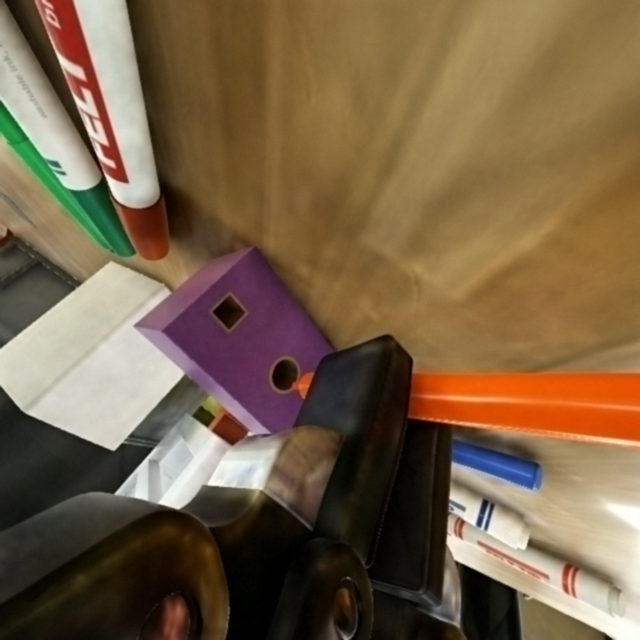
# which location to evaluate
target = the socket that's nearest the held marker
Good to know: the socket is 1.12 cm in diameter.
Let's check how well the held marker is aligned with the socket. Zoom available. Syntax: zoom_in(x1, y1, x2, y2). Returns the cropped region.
zoom_in(240, 330, 340, 430)
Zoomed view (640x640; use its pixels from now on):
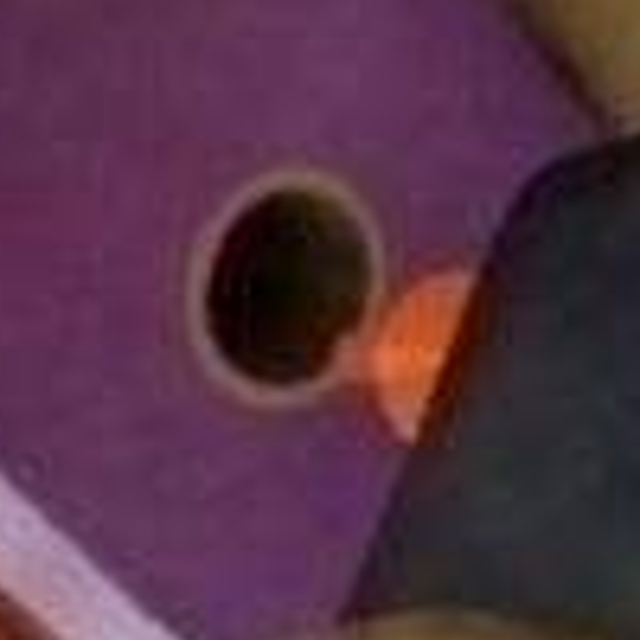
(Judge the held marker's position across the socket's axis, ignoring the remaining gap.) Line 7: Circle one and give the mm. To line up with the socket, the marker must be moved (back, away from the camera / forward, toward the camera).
Back, away from the camera, 2 mm
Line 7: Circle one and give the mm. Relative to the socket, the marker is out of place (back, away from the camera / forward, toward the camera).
Forward, toward the camera, 2 mm
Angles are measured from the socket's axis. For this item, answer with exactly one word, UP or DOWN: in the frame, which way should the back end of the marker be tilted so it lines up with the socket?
DOWN
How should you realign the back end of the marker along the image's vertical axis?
Tilt it down
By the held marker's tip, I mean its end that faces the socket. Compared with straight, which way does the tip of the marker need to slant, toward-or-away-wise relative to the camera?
Toward the camera
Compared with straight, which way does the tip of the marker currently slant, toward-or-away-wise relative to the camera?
Away from the camera
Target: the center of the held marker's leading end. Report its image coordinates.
[345, 353]
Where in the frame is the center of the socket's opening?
[290, 287]
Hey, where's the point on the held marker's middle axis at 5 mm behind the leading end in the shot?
[399, 356]
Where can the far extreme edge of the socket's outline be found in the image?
[366, 309]
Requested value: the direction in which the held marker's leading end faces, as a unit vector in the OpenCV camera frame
[-0.60, 0.13, 0.79]
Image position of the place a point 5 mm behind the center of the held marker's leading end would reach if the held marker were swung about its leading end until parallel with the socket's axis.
[405, 370]
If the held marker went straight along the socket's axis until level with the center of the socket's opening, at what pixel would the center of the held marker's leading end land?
[247, 323]
